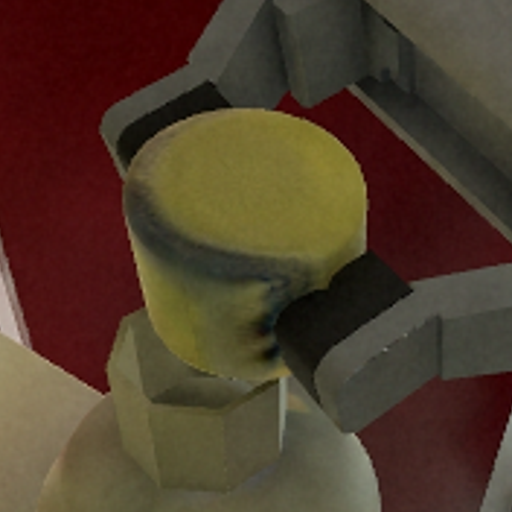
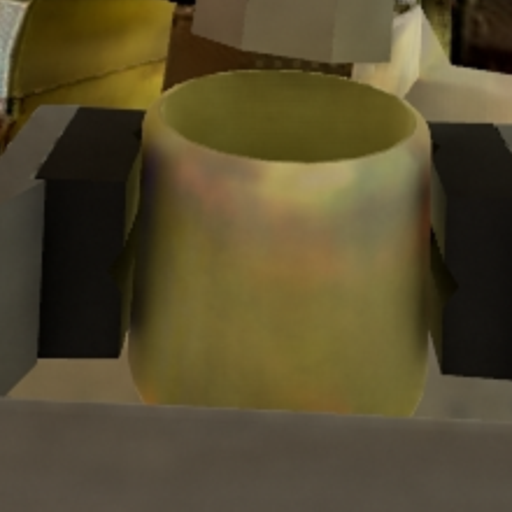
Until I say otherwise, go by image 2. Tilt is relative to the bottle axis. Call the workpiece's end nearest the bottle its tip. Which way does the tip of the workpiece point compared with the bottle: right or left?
Left
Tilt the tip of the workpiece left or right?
Right
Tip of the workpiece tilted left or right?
Left
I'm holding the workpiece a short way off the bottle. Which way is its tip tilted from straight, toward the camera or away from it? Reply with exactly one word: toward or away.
toward
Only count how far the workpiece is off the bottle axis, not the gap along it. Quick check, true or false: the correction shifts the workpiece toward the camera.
False
